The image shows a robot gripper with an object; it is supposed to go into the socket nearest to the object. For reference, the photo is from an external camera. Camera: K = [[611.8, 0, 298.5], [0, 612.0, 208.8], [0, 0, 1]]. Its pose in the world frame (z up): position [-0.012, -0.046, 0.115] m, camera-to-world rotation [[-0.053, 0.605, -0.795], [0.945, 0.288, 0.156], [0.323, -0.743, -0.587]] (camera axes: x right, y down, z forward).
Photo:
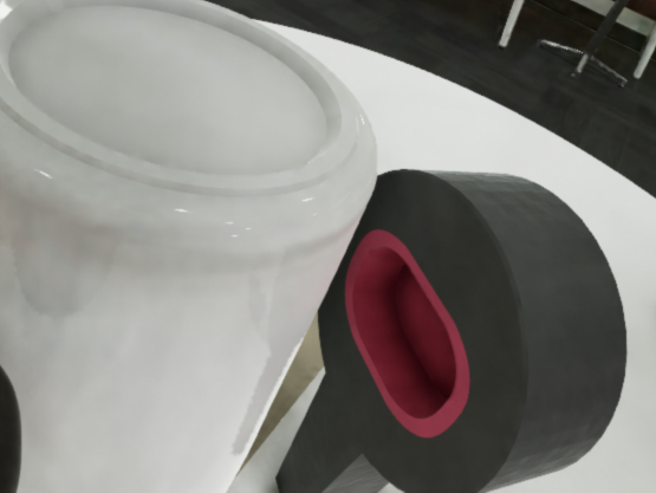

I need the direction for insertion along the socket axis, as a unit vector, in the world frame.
[-0.42, 0.91, 0.00]
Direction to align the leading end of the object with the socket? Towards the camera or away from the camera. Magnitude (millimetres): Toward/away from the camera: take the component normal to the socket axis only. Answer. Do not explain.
15.2 mm away
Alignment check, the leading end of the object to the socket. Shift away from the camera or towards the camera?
away
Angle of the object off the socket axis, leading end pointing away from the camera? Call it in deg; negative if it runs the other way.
1
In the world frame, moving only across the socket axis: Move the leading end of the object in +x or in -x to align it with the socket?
-x
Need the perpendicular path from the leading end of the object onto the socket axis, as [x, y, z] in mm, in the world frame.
[-15.6, -7.3, -7.2]
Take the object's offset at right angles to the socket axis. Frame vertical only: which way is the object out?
Toward the bottom
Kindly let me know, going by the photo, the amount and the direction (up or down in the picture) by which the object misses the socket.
Down, 10.8 mm
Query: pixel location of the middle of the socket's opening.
(397,329)
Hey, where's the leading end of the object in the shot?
(20,446)
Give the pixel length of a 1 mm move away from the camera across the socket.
2.7
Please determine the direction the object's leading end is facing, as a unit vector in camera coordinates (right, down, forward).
[0.87, 0.06, 0.48]
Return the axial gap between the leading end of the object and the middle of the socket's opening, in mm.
78.9
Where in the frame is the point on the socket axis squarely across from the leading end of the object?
(12,373)
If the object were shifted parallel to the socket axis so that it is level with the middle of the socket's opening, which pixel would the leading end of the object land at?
(451,375)
